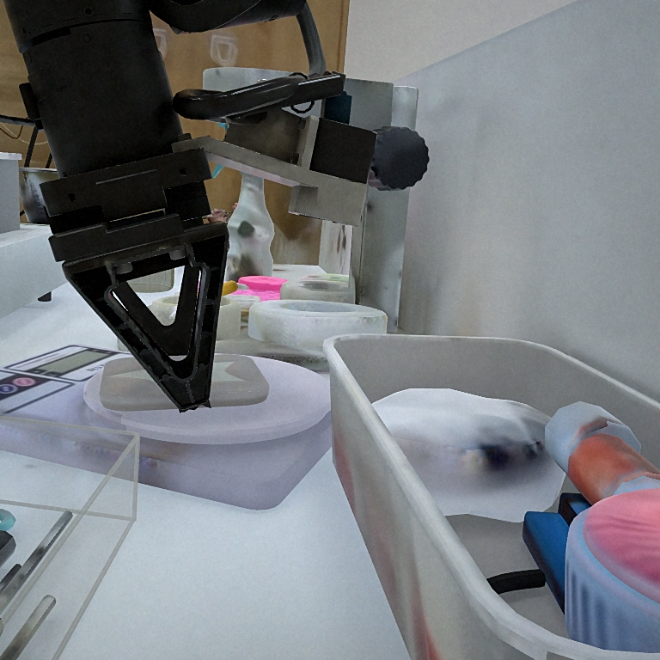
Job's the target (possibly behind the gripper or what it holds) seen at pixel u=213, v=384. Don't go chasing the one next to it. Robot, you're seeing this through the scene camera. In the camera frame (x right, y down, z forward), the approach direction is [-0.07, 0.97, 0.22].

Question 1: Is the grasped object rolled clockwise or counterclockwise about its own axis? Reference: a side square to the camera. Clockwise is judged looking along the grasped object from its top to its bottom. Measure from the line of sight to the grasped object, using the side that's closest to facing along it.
counterclockwise

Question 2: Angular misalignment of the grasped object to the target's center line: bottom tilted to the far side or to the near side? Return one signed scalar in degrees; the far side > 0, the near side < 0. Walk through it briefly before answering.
If it were straight, the grasped object would be seen about 73° from end-on
It's seen about 75° from end-on
Its top leans 75 - 73 = 2° to the far side, so its bottom points to the near side
Answer: -2

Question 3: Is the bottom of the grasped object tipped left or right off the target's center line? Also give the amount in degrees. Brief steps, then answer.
Bottom at (183, 385)
10 mm back along its center line: (183, 365)
If it were straight, that would be at (184, 366)
The difference has a component of 0.7 px left
At about 2.13 px/mm, that's 0.7 / 2.13 = 0.3 mm
Its top leans asin(0.3 / 10) = 2° that way, so its bottom points right
Answer: 2 deg right

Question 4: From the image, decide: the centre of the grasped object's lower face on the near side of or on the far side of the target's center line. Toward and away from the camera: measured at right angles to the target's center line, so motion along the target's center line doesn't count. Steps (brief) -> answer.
Bottom at (183, 385), target at (213, 384)
Gap along the axis ≈ 4.3 mm
Pushed straight on, it lands at (183, 394)
Its miss has a component of 10.7 px to the near side
Scale that way ≈ 0.61 px/mm
Offset = 10.7 / 0.61 = 17.5 mm
Answer: near side

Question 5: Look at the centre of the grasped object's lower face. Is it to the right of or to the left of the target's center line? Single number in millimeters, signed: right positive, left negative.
-14.7

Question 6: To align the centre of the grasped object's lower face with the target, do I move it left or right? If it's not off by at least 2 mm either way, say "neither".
right
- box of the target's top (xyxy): [84, 352, 335, 428]
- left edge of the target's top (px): (84, 382)
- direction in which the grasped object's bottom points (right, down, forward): [-0.03, 0.98, 0.18]
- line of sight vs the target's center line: 73 deg
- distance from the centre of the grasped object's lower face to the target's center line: 22.9 mm
